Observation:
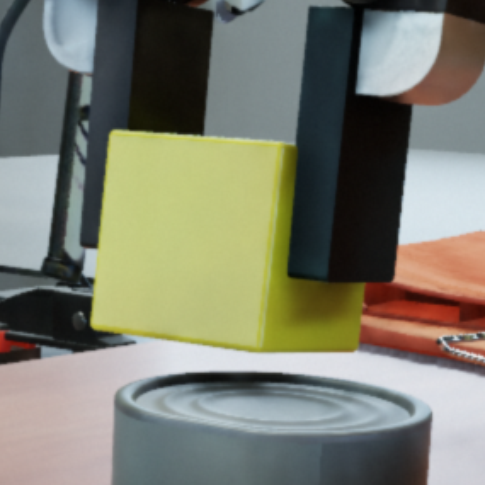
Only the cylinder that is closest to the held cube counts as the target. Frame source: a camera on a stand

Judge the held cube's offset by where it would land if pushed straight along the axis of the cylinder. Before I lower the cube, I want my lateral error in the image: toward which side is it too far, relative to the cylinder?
The left.
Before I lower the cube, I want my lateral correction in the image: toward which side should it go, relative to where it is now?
The right.
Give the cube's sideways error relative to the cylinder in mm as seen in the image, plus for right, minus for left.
-7 mm
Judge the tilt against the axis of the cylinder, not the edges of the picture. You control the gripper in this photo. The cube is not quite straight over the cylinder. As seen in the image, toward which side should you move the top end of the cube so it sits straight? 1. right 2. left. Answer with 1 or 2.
2
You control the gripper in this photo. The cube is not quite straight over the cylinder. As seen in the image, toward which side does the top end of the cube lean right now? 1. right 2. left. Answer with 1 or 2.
1
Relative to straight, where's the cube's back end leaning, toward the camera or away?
It's leaning away from the camera.
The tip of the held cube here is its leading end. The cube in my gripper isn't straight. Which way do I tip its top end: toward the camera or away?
Toward the camera.
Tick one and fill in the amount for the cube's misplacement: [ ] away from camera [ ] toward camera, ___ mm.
Away from camera, 21 mm
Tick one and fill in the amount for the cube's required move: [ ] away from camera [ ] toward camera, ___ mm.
Toward camera, 21 mm
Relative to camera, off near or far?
Far
